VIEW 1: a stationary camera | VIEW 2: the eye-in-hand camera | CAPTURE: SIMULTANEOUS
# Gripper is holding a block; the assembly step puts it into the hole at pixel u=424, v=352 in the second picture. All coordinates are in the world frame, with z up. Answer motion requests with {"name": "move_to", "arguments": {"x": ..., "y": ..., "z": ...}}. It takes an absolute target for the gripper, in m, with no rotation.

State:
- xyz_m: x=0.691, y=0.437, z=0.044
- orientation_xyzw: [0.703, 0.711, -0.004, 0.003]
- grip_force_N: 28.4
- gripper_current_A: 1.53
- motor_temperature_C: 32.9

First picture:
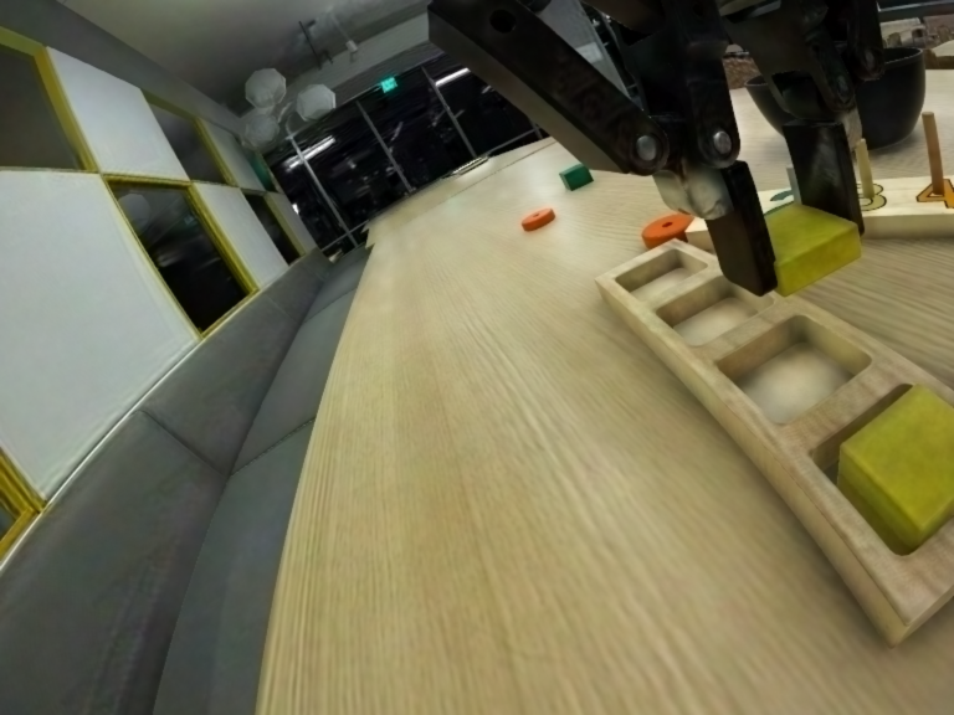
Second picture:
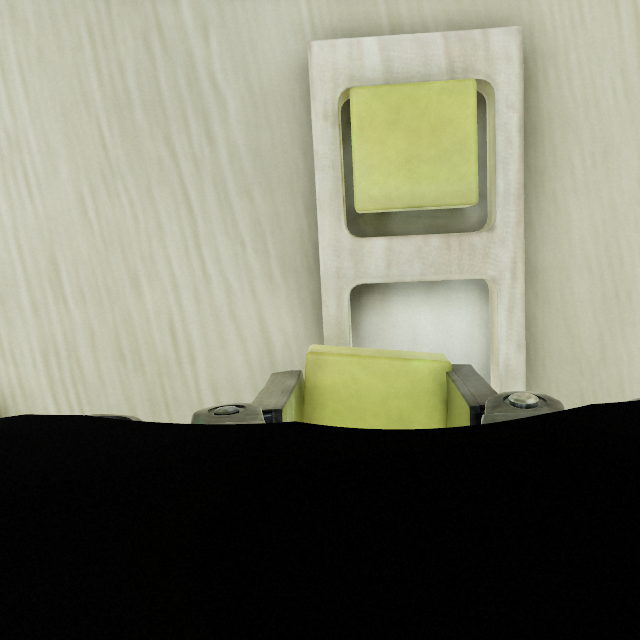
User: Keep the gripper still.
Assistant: {"name": "move_to", "arguments": {"x": 0.691, "y": 0.437, "z": 0.044}}
